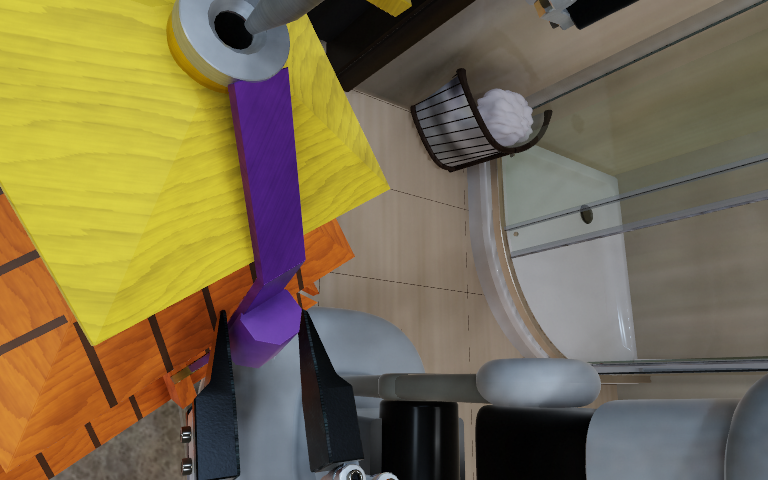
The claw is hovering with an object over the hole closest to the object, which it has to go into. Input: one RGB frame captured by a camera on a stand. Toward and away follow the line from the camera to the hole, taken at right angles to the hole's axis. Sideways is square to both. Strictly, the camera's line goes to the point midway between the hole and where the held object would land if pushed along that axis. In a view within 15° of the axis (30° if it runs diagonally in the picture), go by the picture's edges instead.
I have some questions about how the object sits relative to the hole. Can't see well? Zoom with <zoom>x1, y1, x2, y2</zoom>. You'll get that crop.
<zoom>180, 0, 310, 130</zoom>
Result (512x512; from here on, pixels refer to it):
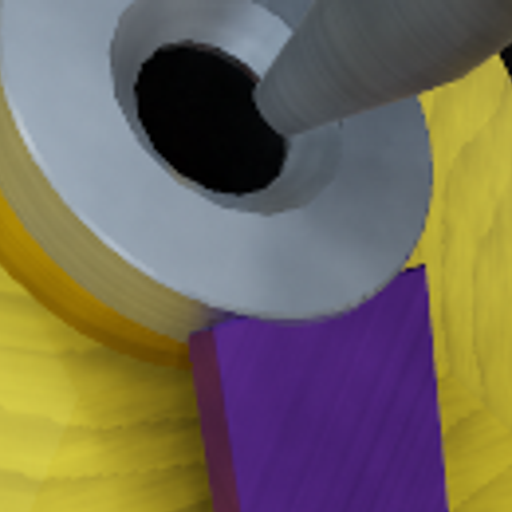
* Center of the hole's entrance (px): (229, 98)
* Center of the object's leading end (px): (274, 111)
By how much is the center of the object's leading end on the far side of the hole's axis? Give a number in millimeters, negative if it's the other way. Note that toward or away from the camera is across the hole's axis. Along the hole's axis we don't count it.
-1
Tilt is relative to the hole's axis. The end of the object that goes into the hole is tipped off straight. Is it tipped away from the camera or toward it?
toward
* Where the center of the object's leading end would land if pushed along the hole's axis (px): (250, 140)
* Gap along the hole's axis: 4 mm
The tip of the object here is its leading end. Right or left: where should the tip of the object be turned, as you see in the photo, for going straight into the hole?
right
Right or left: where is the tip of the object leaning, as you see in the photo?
left
